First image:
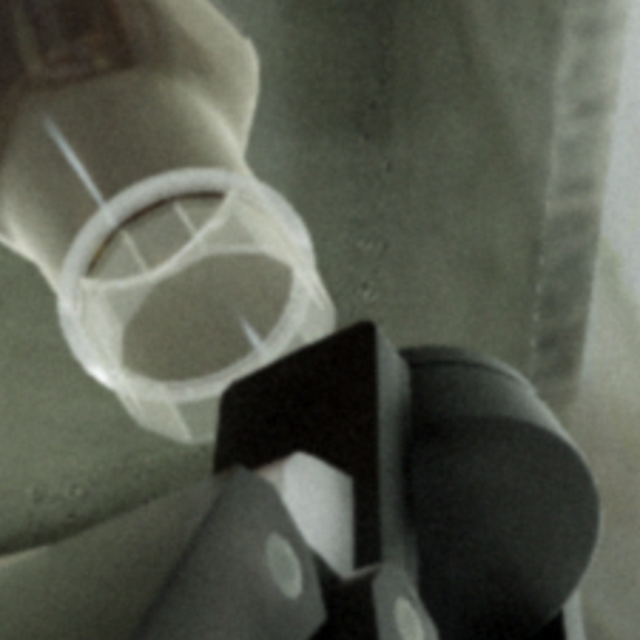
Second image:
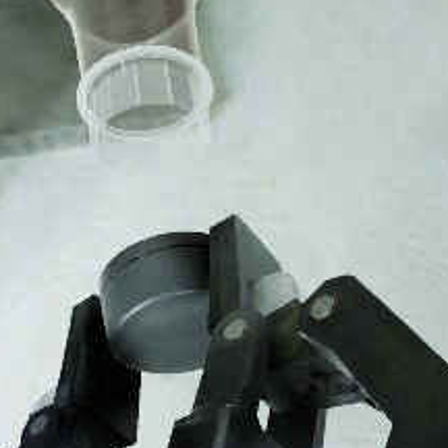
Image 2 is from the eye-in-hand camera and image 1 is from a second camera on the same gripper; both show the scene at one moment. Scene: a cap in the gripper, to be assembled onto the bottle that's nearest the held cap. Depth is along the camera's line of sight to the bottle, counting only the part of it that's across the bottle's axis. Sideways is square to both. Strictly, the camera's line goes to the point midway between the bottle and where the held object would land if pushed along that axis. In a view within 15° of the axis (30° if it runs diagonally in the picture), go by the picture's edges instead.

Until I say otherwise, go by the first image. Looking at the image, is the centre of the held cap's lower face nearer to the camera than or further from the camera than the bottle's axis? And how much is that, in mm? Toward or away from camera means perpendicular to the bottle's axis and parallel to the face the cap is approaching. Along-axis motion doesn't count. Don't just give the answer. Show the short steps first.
The first image: leading end at (403, 476), bottle at (226, 347)
The second image: leading end at (171, 278), bottle at (151, 141)
Let g be the gap along the axis, d the offset away from the first image's camera, and s the offset to the right in the first image
s ≈ 10.2 mm
In the first image it looks 25.0 mm out along the axis: 0.6 g + 0.8 d - 0.04 s = 25.0
In the second image it looks 0.3 mm across the axis (right is positive): -0.91 d + 0.42 s = 0.3
Solving: g = 36.5 mm, d = 4.4 mm
Final answer: 4.4 mm further
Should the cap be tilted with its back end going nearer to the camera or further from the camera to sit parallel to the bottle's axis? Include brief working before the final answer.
If it were straight, the cap would be seen about 45° from end-on
It's seen about 40° from end-on
Its back end leans 45 - 40 = 5° nearer to the camera, so its leading end points further from the camera
Final answer: further
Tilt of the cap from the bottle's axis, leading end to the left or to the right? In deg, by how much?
4° right
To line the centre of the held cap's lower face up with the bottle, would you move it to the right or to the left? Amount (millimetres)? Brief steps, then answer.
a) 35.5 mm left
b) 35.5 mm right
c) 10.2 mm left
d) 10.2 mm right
Leading end at (403, 476), bottle at (226, 347)
Gap along the axis ≈ 36.6 mm
Pushed straight on, it lands at (300, 329)
Its miss has a component of 71.4 px to the right
Scale that way ≈ 7.0 px/mm
Offset = 71.4 / 7.0 = 10.2 mm
Final answer: c
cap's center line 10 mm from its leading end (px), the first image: (429, 523)
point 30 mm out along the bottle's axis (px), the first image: (301, 469)
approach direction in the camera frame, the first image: [-0.44, -0.56, 0.71]
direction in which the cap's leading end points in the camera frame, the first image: [-0.34, -0.53, 0.78]
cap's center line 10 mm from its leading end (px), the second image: (178, 310)
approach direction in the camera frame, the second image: [-0.11, -0.79, 0.61]
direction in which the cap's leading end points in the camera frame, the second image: [-0.17, -0.71, 0.69]
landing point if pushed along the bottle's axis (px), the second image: (155, 165)
